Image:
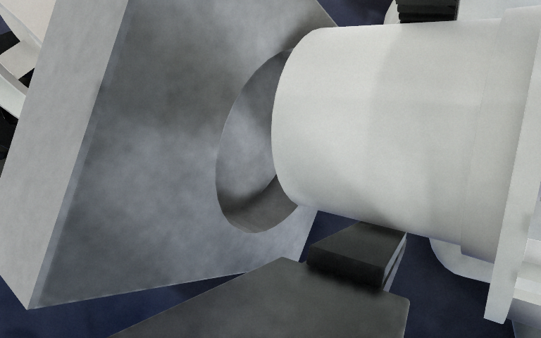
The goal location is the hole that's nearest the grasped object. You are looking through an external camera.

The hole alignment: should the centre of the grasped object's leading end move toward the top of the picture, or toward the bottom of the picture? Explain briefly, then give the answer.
Leading end at (319,121), hole at (285,146)
Gap along the axis ≈ 6.7 mm
Pushed straight in, it lands at (300,115)
Its miss has a component of 34.1 px toward the top of the picture
Scale that way ≈ 3.27 px/mm
Offset = 34.1 / 3.27 = 10.4 mm
Answer: Down
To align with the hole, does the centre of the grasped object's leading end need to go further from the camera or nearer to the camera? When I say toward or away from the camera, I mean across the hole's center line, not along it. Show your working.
Leading end at (319,121), hole at (285,146)
Gap along the axis ≈ 6.7 mm
Pushed straight in, it lands at (300,115)
Its miss has a component of 5.2 px further from the camera
Scale that way ≈ 1.72 px/mm
Offset = 5.2 / 1.72 = 3.0 mm
Answer: Nearer
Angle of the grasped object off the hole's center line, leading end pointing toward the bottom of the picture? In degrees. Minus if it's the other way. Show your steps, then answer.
Leading end at (319,121)
50 mm back along its center line: (518,140)
If it were straight, that would be at (506,177)
The difference has a component of 38.7 px toward the top of the picture
At about 4.55 px/mm, that's 38.7 / 4.55 = 8.5 mm
Its back end leans asin(8.5 / 50) = 10° that way, so its leading end points toward the bottom of the picture
Answer: 10
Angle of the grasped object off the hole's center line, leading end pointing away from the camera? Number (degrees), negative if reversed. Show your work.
If it were straight, the grasped object would be seen about 61° from end-on
It's seen about 63° from end-on
Its back end leans 63 - 61 = 2° further from the camera, so its leading end points nearer to the camera
Answer: -2
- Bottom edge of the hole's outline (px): (256,233)
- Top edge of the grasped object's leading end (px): (334,34)
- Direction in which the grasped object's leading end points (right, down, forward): [-0.82, -0.16, 0.54]
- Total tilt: 10°
